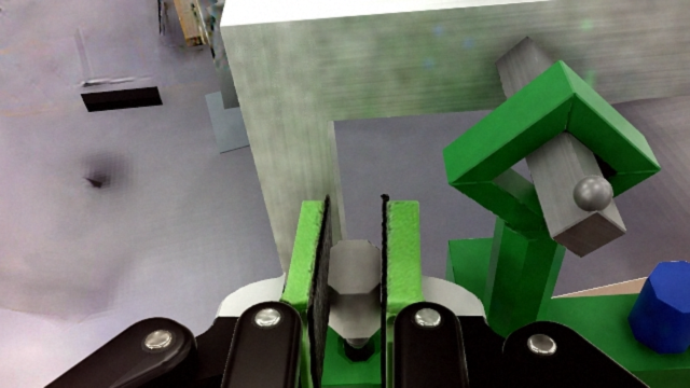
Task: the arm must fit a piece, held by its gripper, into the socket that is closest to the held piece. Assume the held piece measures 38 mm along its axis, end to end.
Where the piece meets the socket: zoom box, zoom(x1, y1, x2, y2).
zoom(300, 278, 410, 388)
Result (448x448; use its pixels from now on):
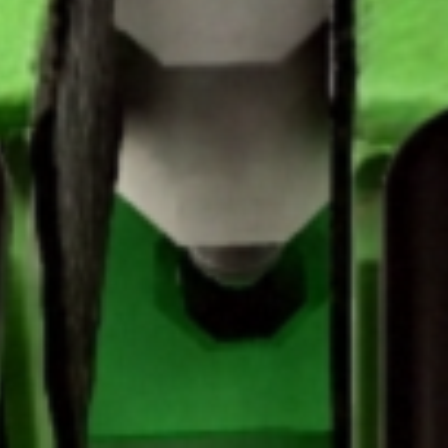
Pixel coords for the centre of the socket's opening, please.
[240, 270]
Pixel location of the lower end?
[237, 264]
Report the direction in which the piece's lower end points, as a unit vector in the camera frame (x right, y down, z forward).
[0.04, 0.67, 0.74]
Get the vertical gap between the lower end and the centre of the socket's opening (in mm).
0.8
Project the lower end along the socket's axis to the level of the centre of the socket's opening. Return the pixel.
[238, 270]
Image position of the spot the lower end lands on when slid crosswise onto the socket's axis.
[239, 265]
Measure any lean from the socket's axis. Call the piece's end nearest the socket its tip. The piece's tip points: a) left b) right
a
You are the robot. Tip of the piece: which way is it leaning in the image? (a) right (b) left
b
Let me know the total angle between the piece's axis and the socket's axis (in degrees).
2.4
